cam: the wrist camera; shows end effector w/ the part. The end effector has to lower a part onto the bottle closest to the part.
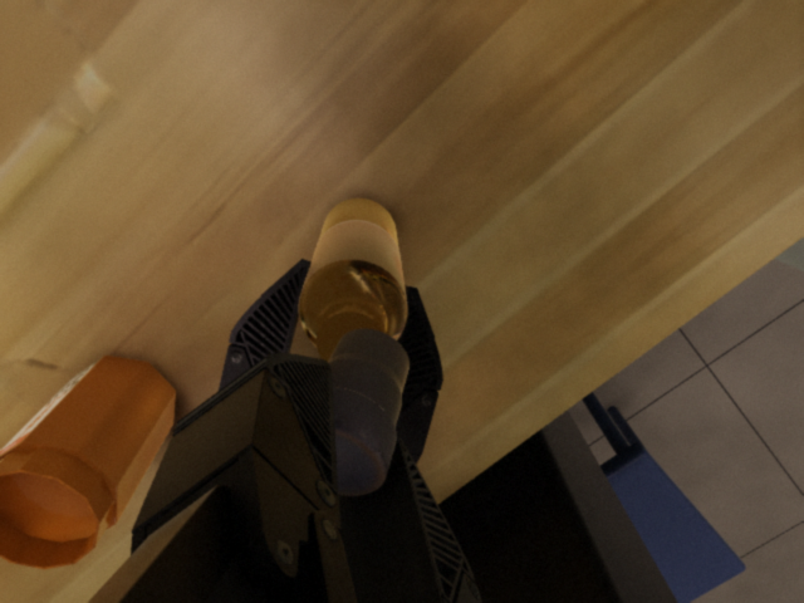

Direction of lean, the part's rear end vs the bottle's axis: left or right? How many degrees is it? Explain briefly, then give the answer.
Leading end at (372, 357)
30 mm back along its center line: (345, 423)
If it were straight, that would be at (372, 406)
The difference has a component of 26.6 px left
At about 3.33 px/mm, that's 26.6 / 3.33 = 8.0 mm
Its rear end leans asin(8.0 / 30) = 15° that way, so its leading end points right
Final answer: Left, 15 degrees
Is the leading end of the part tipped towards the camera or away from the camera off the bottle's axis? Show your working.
Leading end at (372, 357)
30 mm back along its center line: (345, 423)
If it were straight, that would be at (372, 406)
The difference has a component of 22.2 px away from the camera
At about 2.8 px/mm, that's 22.2 / 2.8 = 7.9 mm
Its rear end leans asin(7.9 / 30) = 15° that way, so its leading end points towards the camera
Final answer: Towards
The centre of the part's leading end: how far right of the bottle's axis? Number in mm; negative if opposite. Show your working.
Leading end at (372, 357), bottle at (350, 342)
Gap along the axis ≈ 9.9 mm
Pushed straight on, it lands at (373, 344)
Its miss has a component of 22.3 px right
Scale that way ≈ 2.76 px/mm
Offset = 22.3 / 2.76 = 8.1 mm
Final answer: 8.1
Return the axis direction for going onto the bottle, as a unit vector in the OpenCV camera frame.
[-0.04, -0.38, 0.92]
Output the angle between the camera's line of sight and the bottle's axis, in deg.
27 degrees
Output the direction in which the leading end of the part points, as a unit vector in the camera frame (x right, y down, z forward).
[0.24, -0.59, 0.77]
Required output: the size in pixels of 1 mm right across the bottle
2.8
